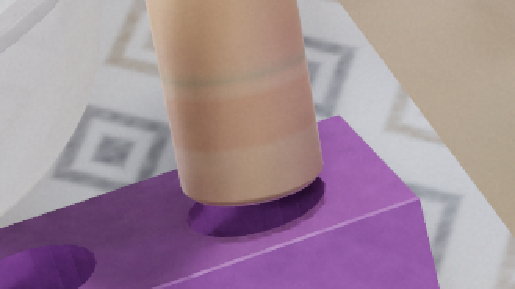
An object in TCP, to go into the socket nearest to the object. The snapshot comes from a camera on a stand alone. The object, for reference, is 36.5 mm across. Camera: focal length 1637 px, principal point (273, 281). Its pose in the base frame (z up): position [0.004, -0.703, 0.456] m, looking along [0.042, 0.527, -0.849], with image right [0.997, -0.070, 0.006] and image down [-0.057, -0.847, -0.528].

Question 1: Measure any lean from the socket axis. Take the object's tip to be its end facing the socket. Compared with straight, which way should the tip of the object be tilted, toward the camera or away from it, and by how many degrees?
Away from the camera, 7°
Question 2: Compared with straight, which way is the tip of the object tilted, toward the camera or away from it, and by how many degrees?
Toward the camera, 7°
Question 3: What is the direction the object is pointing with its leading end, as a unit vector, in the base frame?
[0.12, -0.61, -0.78]
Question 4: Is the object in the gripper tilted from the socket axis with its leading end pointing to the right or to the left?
Left
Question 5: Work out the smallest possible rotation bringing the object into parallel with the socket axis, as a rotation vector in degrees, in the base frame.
[7, -3, 4]
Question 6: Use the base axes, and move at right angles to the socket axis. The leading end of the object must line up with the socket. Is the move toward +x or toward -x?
-x
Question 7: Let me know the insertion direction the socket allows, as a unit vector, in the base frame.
[0.21, -0.50, -0.84]
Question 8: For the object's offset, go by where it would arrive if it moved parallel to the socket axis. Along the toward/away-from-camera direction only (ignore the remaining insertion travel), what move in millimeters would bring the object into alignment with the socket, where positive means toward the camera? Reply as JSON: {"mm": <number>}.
{"mm": -8}
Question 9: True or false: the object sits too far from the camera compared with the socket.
False
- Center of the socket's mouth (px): (255, 202)
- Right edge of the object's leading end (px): (320, 172)
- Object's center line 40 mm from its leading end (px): (227, 33)
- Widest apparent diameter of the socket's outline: 142 px
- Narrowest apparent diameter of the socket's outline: 59 px
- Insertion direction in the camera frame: [0.24, 0.86, 0.46]
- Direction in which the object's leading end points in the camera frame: [0.16, 0.92, 0.35]
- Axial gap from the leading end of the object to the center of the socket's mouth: 8 mm
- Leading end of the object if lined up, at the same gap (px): (248, 174)
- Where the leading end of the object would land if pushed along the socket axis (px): (262, 213)
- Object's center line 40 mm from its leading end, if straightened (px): (214, 41)
